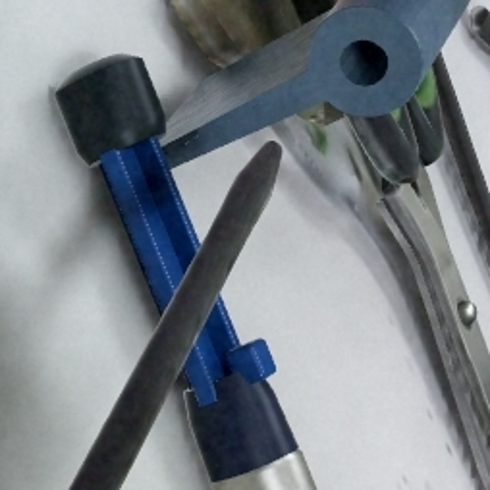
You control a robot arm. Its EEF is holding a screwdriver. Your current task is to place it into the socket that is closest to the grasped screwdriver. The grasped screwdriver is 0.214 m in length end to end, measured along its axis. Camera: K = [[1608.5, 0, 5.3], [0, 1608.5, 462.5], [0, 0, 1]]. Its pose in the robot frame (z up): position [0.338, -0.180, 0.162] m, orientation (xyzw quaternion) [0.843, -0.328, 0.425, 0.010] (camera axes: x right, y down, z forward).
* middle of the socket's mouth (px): (364, 63)

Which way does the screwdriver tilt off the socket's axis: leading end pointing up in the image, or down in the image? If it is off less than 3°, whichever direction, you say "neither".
up

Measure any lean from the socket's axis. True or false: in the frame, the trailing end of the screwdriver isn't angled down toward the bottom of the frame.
False
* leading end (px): (273, 149)
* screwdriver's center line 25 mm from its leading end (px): (227, 229)
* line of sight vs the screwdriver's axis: 34°

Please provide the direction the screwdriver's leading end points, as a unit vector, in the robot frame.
[1.00, 0.08, 0.02]
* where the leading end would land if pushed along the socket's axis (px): (309, 98)

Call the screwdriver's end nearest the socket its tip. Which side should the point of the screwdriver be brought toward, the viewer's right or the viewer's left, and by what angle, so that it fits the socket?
The viewer's right, 2°

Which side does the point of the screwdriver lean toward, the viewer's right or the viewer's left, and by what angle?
The viewer's left, 2°

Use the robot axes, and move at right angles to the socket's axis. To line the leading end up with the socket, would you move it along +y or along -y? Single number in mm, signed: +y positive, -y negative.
+1.5
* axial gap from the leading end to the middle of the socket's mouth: 20.6 mm

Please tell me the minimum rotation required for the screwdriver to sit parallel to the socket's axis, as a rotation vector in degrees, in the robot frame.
[0, 1, -5]

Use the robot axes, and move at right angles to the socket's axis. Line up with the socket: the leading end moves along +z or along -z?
+z
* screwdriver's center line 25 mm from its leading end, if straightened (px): (223, 217)

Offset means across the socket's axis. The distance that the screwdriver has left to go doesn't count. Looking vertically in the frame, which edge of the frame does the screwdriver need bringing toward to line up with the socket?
The top edge
